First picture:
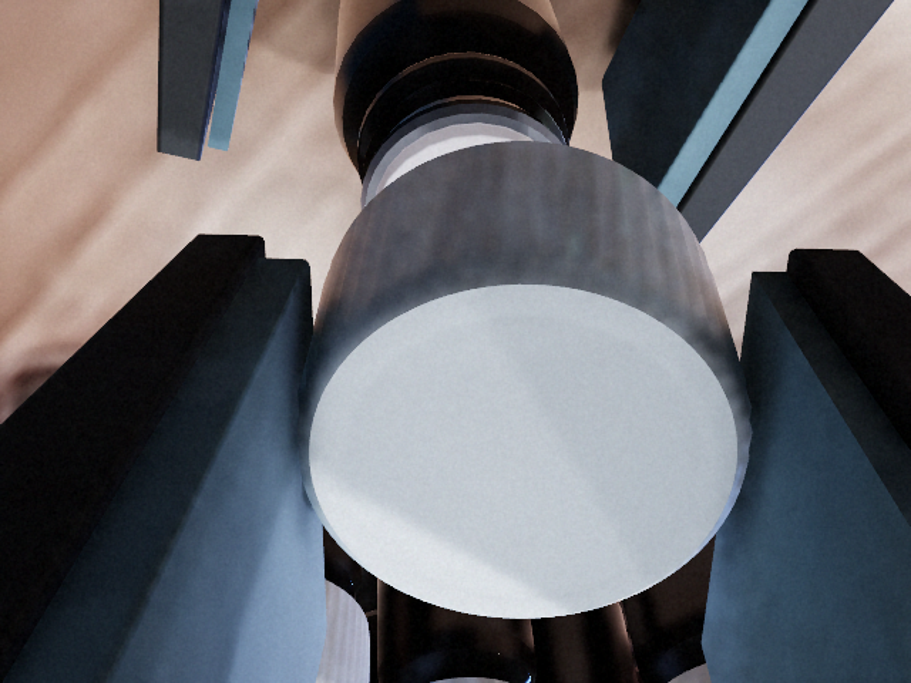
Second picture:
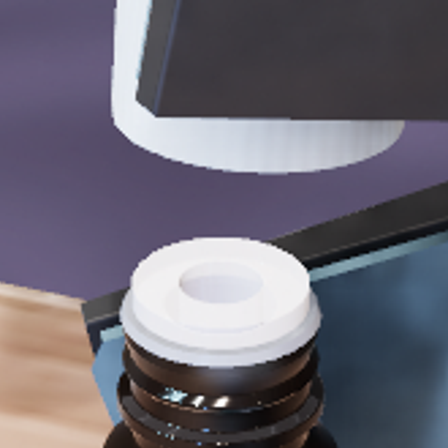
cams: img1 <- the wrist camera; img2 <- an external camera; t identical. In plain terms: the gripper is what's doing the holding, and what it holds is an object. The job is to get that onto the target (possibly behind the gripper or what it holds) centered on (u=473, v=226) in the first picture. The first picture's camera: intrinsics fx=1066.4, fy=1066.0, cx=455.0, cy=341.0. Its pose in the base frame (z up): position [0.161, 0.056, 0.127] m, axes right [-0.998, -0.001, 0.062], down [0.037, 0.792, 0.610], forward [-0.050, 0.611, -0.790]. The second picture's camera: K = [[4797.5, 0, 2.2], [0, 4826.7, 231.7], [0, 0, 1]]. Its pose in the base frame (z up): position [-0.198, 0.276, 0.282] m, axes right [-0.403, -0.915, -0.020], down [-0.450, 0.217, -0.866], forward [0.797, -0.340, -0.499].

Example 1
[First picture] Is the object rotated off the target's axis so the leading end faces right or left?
Right

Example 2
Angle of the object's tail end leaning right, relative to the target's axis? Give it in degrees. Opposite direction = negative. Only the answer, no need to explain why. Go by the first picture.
-4.6

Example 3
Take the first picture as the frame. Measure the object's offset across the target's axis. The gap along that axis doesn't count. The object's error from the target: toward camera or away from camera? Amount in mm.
Toward camera, 2.7 mm.

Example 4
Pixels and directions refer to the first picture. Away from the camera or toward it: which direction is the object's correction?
Away from the camera.

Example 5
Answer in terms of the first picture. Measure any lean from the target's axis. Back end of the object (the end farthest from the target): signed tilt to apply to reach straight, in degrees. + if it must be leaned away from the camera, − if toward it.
5.7°

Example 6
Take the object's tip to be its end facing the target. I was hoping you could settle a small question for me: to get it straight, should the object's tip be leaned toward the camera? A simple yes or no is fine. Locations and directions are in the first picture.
Yes
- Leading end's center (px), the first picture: (517, 322)
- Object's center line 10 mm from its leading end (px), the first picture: (519, 407)
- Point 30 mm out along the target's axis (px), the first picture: (509, 477)
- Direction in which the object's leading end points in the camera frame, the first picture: [0.03, -0.54, 0.84]
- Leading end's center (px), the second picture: (258, 117)
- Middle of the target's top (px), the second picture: (220, 281)
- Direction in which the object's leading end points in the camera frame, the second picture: [-0.02, 0.92, 0.39]
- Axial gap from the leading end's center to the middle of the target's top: 17.8 mm
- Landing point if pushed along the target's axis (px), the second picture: (256, 282)
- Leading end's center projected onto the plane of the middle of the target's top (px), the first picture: (494, 195)
